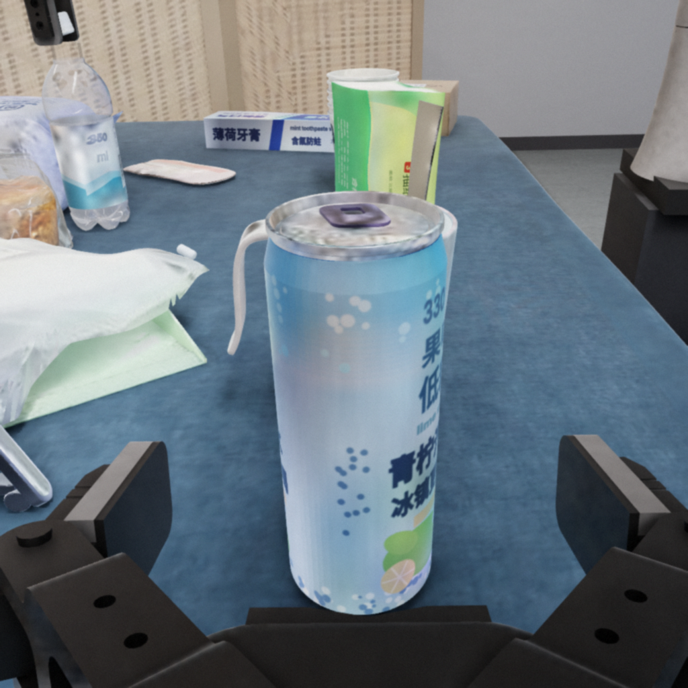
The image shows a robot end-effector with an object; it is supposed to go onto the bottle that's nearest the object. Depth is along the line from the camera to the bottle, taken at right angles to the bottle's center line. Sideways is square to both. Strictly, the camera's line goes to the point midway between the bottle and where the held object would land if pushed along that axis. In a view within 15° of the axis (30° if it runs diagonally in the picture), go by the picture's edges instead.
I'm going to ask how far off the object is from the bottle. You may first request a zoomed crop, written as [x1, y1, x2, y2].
[0, 0, 100, 100]
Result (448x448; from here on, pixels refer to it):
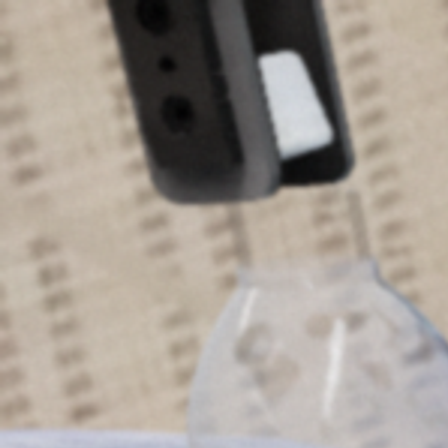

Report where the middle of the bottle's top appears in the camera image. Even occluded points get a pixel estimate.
[292, 193]

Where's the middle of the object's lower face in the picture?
[256, 165]

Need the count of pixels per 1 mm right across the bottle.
5.5

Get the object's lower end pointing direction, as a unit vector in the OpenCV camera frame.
[0.26, 0.84, 0.47]

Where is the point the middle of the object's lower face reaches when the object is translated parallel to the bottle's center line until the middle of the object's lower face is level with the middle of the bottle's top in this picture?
[263, 199]

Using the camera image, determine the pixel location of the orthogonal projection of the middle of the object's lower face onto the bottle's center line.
[285, 159]

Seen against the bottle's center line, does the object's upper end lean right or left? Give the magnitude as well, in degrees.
Left, 13°

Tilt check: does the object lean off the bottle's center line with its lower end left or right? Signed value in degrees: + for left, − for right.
-13
